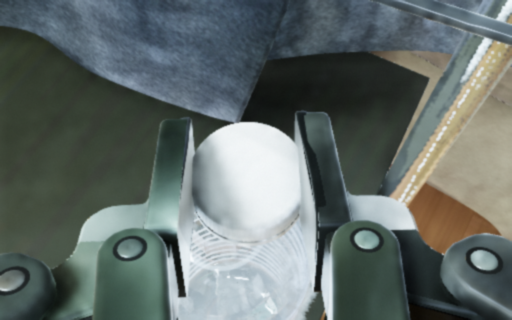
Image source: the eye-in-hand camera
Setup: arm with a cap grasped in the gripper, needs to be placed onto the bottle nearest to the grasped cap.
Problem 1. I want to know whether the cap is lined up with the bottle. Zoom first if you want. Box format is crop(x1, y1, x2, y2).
crop(150, 100, 370, 320)
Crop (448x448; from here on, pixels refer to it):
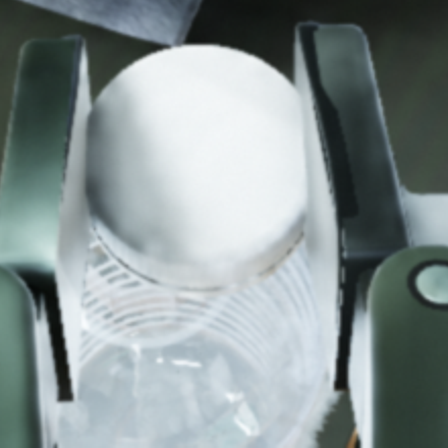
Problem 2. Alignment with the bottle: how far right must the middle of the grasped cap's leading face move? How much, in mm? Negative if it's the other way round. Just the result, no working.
-8
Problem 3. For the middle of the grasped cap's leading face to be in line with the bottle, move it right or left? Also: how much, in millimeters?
8 mm left
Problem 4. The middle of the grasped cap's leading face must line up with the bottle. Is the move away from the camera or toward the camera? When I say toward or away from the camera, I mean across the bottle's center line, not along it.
Away
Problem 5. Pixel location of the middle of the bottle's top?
(141, 222)
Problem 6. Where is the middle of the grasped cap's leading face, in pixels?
(200, 186)
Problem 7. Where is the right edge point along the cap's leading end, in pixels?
(315, 178)
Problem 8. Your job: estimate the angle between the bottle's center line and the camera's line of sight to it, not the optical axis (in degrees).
20
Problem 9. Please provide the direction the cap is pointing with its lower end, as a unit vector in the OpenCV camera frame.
[0.01, 0.42, 0.91]
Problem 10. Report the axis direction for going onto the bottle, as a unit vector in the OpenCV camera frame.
[-0.01, 0.42, 0.91]
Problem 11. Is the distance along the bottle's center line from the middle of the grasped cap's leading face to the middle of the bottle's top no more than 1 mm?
No
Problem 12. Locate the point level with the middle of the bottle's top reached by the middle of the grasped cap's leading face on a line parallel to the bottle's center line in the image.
(200, 245)
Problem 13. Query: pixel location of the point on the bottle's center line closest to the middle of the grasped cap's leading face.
(133, 161)
